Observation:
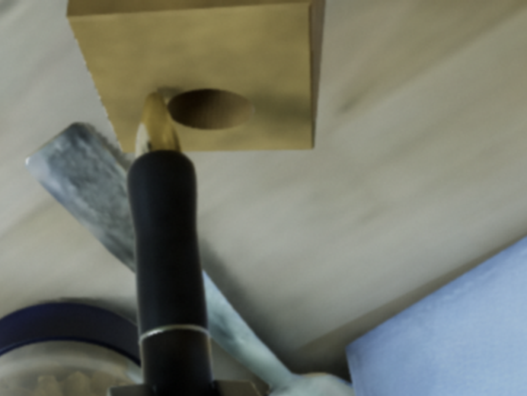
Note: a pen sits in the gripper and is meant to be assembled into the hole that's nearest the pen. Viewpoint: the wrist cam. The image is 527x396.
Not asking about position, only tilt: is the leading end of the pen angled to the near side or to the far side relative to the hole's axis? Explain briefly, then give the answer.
If it were straight, the pen would be seen about 62° from end-on
It's seen about 56° from end-on
Its tail end leans 62 - 56 = 6° to the near side, so its leading end points to the far side
=> Far side
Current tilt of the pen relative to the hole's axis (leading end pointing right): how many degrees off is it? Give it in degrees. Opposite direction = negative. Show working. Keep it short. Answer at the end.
Leading end at (153, 96)
50 mm back along its center line: (176, 359)
If it were straight, that would be at (124, 368)
The difference has a component of 50.4 px right
At about 6.07 px/mm, that's 50.4 / 6.07 = 8.3 mm
Its tail end leans asin(8.3 / 50) = 10° that way, so its leading end points left
=> -10
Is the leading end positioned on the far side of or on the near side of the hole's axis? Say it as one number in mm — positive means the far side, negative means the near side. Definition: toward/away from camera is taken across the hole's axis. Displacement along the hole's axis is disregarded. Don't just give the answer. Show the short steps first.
Leading end at (153, 96), hole at (209, 110)
Gap along the axis ≈ 1.2 mm
Pushed straight in, it lands at (154, 89)
Its miss has a component of 17.5 px to the near side
Scale that way ≈ 2.69 px/mm
Offset = 17.5 / 2.69 = 6.5 mm
=> -6.5
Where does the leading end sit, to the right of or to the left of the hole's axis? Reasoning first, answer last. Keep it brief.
Leading end at (153, 96), hole at (209, 110)
Gap along the axis ≈ 1.2 mm
Pushed straight in, it lands at (154, 89)
Its miss has a component of 57.1 px left
Scale that way ≈ 5.62 px/mm
Offset = 57.1 / 5.62 = 10.2 mm
=> Left
